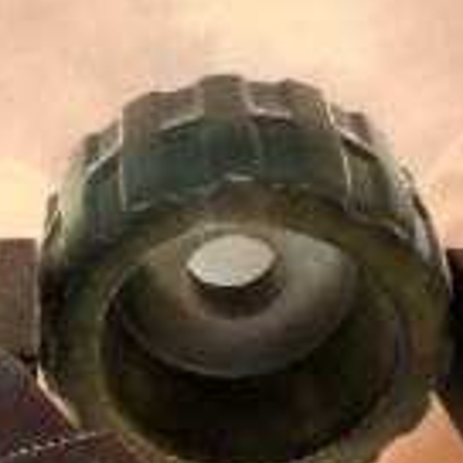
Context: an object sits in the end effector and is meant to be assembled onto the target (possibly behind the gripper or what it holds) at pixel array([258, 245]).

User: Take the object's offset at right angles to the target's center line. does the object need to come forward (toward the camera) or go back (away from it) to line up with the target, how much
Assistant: back, 1.7 mm

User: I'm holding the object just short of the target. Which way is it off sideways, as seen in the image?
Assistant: Left.
